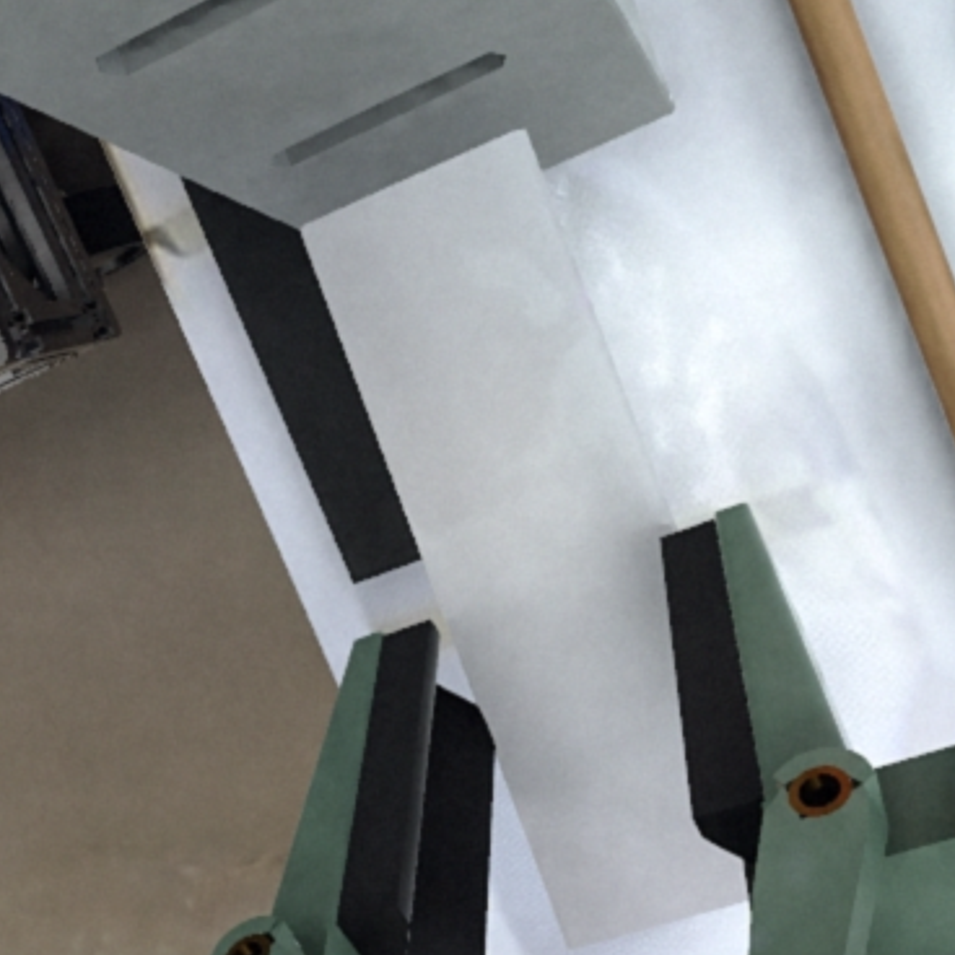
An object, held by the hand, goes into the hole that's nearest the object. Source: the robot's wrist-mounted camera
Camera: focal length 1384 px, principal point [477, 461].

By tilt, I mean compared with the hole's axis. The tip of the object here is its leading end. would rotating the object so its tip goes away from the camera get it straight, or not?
yes
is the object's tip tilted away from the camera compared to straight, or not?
no
